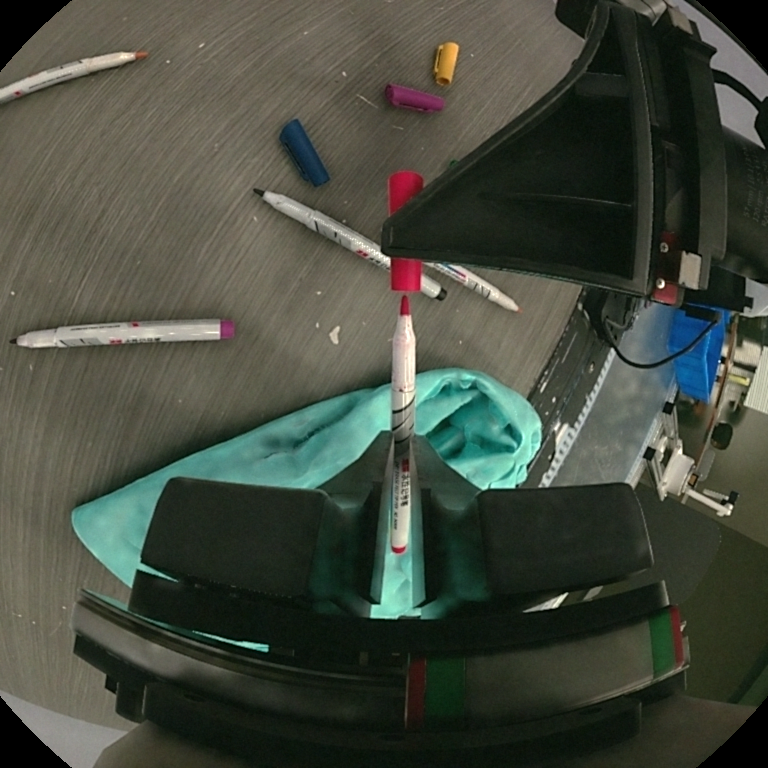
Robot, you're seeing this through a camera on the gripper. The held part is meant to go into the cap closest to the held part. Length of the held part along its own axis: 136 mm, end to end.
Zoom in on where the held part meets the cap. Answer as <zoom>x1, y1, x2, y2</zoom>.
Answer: <zoom>360, 270, 460, 370</zoom>
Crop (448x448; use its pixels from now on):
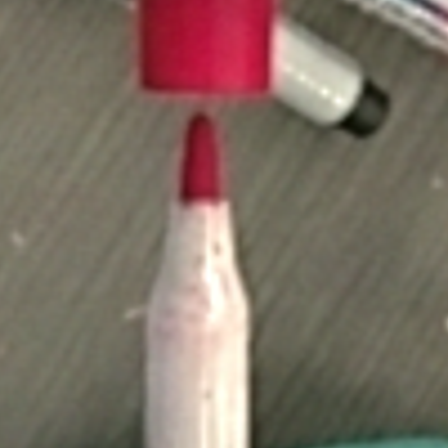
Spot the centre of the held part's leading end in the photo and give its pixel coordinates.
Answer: (201, 112)
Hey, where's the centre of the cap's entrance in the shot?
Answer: (205, 91)
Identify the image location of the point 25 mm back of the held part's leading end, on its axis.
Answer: (196, 405)
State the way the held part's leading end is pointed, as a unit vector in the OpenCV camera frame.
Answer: [0.00, -0.91, -0.42]
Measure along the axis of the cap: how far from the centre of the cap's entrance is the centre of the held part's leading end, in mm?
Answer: 1.7 mm
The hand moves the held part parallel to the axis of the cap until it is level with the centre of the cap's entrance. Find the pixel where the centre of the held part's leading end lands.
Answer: (201, 90)
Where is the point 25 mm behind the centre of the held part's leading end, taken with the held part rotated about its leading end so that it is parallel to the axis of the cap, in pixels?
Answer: (197, 414)
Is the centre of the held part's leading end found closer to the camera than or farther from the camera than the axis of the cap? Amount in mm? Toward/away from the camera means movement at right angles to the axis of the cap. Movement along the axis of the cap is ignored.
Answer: Hard to tell from this view: somewhere between 18.0 mm closer and 3.0 mm farther. A closer look or another angle would help.
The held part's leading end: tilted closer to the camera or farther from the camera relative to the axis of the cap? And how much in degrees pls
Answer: Closer, 5°
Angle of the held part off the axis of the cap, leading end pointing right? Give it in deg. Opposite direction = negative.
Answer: 0
